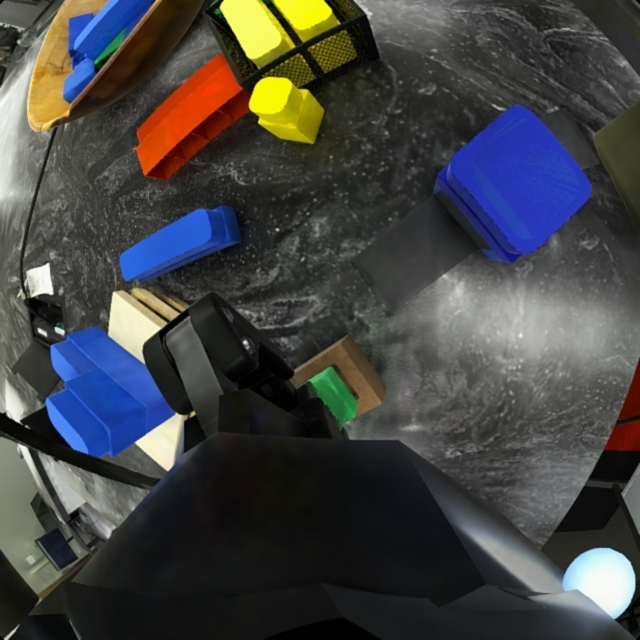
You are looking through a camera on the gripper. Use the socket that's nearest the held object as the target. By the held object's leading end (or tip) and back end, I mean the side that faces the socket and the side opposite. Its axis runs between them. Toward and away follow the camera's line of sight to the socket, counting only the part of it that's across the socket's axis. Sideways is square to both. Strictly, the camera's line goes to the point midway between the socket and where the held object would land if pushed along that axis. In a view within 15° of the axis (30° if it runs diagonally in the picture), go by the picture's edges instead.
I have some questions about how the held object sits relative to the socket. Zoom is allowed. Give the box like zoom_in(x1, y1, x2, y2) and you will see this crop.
zoom_in(200, 270, 420, 490)
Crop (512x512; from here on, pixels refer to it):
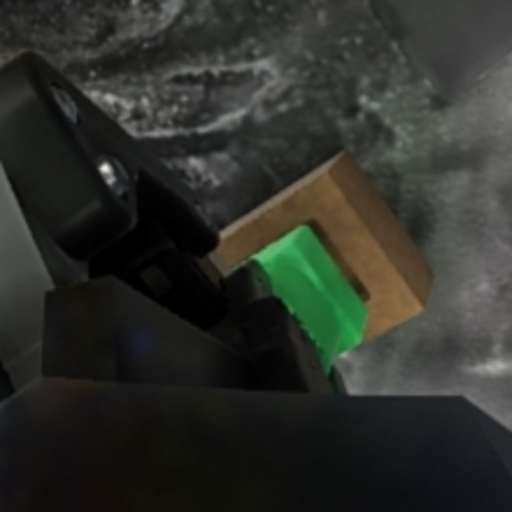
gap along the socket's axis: 28.8 mm
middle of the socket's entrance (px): (266, 301)
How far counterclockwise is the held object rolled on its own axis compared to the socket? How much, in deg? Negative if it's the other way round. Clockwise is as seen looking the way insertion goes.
-0.4
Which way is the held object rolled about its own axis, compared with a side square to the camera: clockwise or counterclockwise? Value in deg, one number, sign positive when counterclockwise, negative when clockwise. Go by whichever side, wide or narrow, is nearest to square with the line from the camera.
-24.3
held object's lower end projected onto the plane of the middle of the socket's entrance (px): (280, 280)
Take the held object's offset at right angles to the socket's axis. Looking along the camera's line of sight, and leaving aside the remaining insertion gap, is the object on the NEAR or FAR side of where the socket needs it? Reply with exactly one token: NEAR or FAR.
NEAR
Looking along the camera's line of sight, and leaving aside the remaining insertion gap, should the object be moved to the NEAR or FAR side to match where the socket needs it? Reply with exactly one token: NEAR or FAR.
FAR
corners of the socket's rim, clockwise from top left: (171, 302), (313, 216), (372, 298), (225, 374)
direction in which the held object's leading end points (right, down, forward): [0.22, -0.15, 0.96]
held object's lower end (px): (249, 321)
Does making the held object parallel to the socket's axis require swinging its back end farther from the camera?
yes
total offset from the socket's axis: 10.0 mm
